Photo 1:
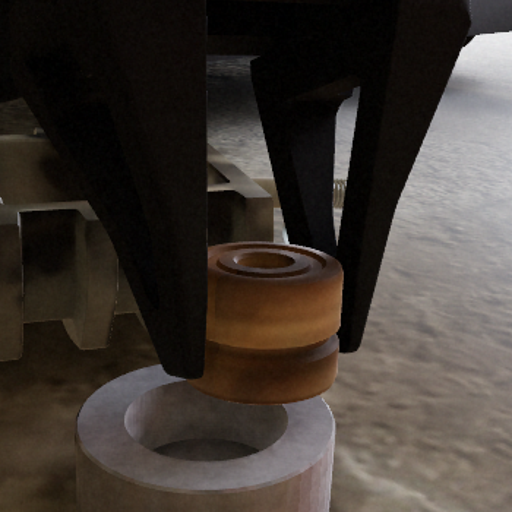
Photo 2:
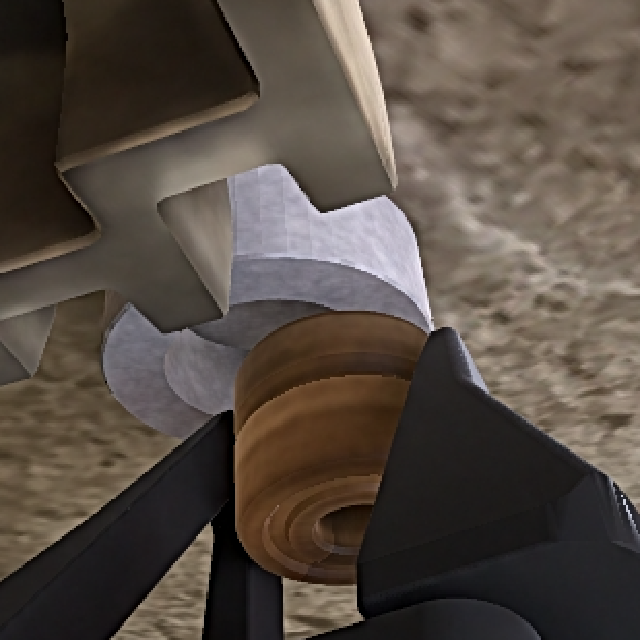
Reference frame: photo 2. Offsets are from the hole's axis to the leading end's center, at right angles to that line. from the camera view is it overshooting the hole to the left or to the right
to the right
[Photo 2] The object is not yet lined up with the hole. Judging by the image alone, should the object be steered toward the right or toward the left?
Toward the left
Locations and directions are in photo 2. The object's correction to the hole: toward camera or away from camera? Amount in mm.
Away from camera, 5.3 mm.
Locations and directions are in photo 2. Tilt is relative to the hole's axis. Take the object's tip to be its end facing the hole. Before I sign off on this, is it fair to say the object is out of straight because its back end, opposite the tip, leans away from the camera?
No
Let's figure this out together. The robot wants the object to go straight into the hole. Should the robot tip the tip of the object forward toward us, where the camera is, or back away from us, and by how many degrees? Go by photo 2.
Forward toward us, 5 degrees.
